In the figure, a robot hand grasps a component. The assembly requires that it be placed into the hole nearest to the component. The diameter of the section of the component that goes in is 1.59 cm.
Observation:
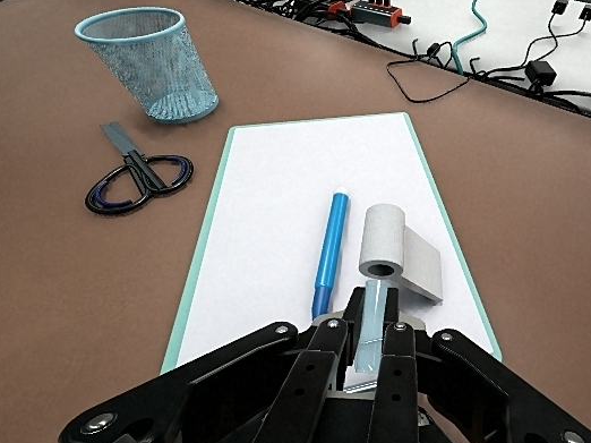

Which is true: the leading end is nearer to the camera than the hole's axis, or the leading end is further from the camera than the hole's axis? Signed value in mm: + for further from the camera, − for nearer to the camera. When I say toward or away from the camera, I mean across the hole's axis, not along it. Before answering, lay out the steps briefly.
Leading end at (378, 283), hole at (380, 270)
Gap along the axis ≈ 9.9 mm
Pushed straight in, it lands at (380, 268)
Its miss has a component of 2.3 px nearer to the camera
Scale that way ≈ 0.7 px/mm
Offset = 2.3 / 0.7 = 3.3 mm
Answer: -3.3

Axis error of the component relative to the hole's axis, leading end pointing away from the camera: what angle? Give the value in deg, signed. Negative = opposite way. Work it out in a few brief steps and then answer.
If it were straight, the component would be seen about 68° from end-on
It's seen about 75° from end-on
Its rear end leans 75 - 68 = 7° further from the camera, so its leading end points nearer to the camera
Answer: -7

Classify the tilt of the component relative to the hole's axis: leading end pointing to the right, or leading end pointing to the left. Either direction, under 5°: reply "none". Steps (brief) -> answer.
Leading end at (378, 283)
30 mm back along its center line: (372, 340)
If it were straight, that would be at (374, 338)
The difference has a component of 1.6 px to the left
At about 1.89 px/mm, that's 1.6 / 1.89 = 0.8 mm
Its rear end leans asin(0.8 / 30) = 2° that way, so its leading end points to the right
Answer: none

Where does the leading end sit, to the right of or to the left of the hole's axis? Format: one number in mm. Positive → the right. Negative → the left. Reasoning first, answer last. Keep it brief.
Leading end at (378, 283), hole at (380, 270)
Gap along the axis ≈ 9.9 mm
Pushed straight in, it lands at (380, 268)
Its miss has a component of 1.1 px to the left
Scale that way ≈ 1.61 px/mm
Offset = 1.1 / 1.61 = 0.7 mm
Answer: -0.7

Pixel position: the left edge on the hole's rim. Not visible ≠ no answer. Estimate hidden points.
(367, 269)

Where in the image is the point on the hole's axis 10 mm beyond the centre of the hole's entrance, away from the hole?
(379, 286)

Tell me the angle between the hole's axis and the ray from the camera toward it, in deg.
65

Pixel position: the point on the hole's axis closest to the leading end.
(379, 285)

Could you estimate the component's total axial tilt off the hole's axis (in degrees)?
8
